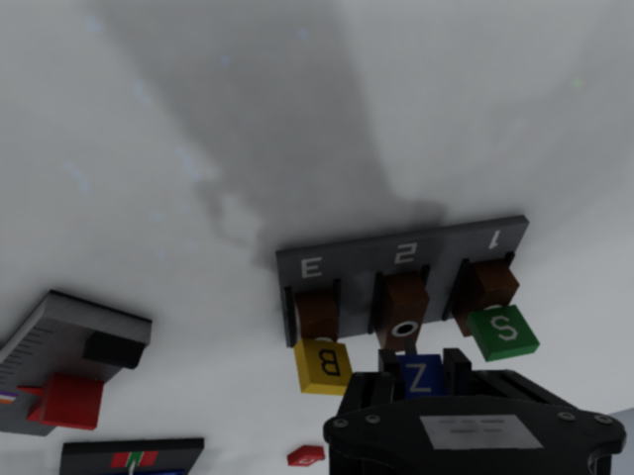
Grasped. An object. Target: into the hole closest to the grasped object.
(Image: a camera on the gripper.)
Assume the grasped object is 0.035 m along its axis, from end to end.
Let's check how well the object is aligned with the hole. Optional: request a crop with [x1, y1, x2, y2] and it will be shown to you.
[350, 310, 450, 410]
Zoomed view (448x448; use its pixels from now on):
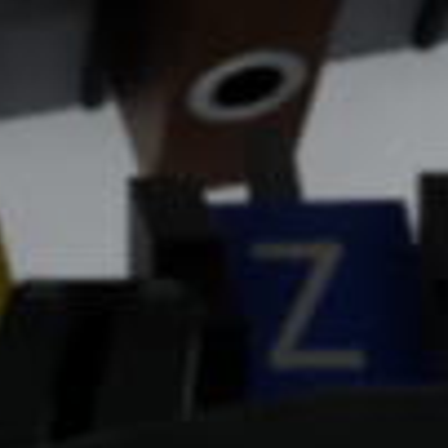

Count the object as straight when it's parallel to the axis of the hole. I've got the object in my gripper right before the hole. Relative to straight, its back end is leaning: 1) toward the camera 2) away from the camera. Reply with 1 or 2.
1

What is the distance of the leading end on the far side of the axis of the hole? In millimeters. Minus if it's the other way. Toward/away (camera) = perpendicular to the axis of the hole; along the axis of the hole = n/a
2.1

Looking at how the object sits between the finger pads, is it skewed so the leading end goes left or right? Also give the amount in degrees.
0°

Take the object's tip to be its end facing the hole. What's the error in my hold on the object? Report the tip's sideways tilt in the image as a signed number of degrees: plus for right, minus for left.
9°
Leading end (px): [263, 132]
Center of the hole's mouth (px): [247, 86]
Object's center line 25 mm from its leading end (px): [302, 341]
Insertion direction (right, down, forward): [-0.19, -0.71, 0.68]
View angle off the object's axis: 59°
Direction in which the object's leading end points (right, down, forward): [-0.01, -0.71, 0.71]
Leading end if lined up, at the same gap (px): [262, 124]
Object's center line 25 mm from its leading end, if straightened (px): [343, 339]
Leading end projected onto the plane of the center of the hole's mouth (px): [248, 95]
